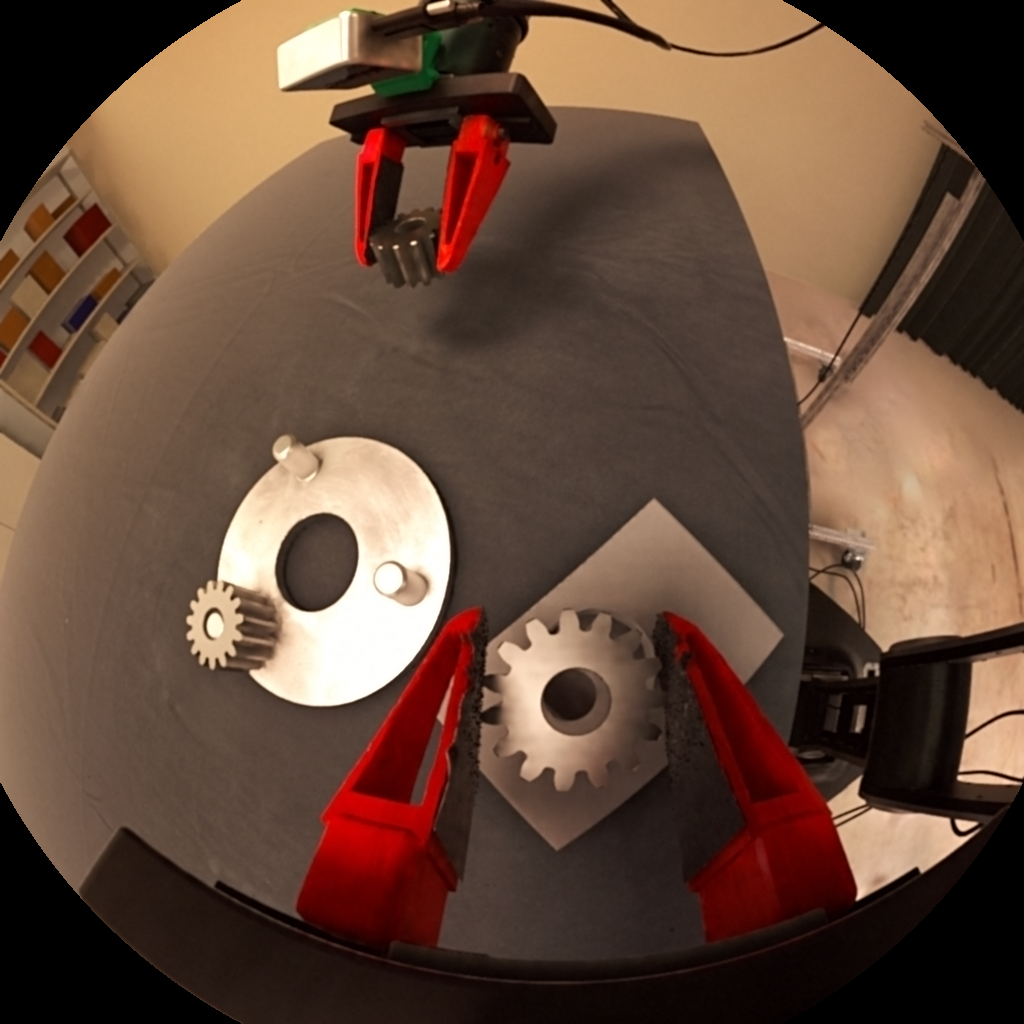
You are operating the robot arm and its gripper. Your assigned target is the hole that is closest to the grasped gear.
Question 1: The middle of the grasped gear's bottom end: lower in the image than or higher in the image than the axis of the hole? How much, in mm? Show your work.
Leading end at [569, 695], hole at [595, 669]
Gap along the axis ≈ 31.5 mm
Pushed straight in, it lands at [566, 688]
Its miss has a component of 18.0 px toward the bottom of the picture
Scale that way ≈ 2.73 px/mm
Offset = 18.0 / 2.73 = 6.6 mm
So: 6.6 mm lower
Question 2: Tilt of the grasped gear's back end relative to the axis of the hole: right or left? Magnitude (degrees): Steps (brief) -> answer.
Leading end at [569, 695]
20 mm back along its center line: [574, 700]
If it were straight, that would be at [573, 701]
The difference has a component of 1.2 px right
At about 4.34 px/mm, that's 1.2 / 4.34 = 0.3 mm
Its back end leans asin(0.3 / 20) = 1° that way, so its leading end points left
So: 1 deg right
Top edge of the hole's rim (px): [593, 608]
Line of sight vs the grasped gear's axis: 5 deg
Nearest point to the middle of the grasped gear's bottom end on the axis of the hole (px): [606, 670]
